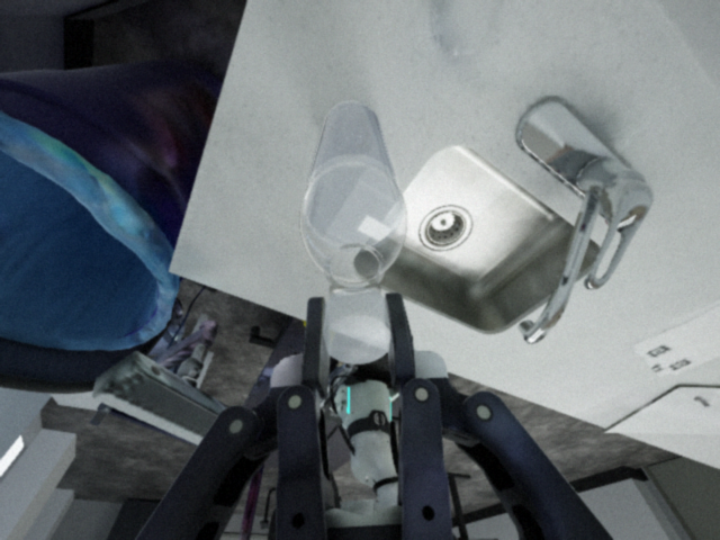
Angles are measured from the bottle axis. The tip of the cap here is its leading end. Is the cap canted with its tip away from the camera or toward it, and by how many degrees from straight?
Tip away from the camera, 7°
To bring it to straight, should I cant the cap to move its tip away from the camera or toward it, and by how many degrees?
Tip toward the camera, 7°
